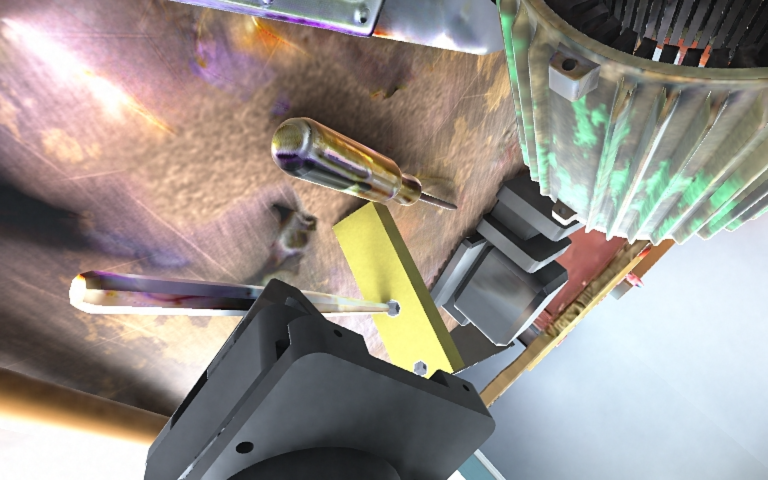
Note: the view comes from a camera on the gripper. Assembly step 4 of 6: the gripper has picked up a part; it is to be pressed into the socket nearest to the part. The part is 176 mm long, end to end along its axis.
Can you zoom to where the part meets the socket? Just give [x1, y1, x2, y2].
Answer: [360, 250, 460, 350]
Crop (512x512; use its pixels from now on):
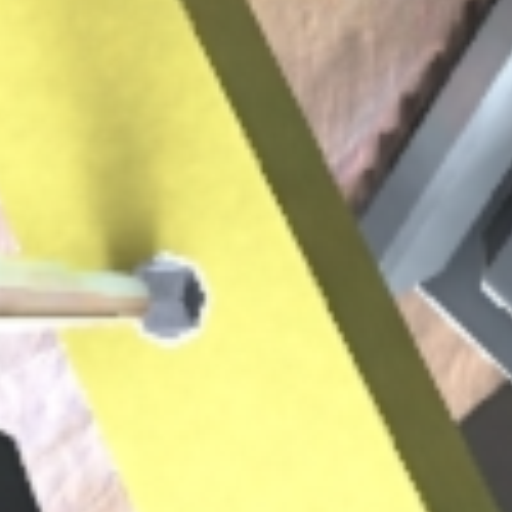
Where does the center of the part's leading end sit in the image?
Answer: [130, 299]
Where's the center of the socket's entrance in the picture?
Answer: [168, 299]
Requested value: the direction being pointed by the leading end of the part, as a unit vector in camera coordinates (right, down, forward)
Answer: [0.53, 0.16, 0.84]
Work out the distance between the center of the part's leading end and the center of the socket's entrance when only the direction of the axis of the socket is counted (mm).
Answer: 0.6 mm
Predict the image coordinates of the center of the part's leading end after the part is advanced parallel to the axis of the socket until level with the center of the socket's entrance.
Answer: [132, 299]
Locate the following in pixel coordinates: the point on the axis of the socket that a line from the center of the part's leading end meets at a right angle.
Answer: [165, 299]
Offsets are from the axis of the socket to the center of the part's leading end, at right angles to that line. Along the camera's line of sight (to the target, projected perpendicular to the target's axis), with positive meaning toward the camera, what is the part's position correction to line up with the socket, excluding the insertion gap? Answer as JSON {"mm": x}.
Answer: {"mm": 4.6}
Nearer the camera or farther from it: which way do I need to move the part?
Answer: Nearer the camera.
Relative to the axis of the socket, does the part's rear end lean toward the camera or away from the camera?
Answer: Away
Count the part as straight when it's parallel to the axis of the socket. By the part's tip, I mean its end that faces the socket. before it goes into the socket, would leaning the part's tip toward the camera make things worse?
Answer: yes
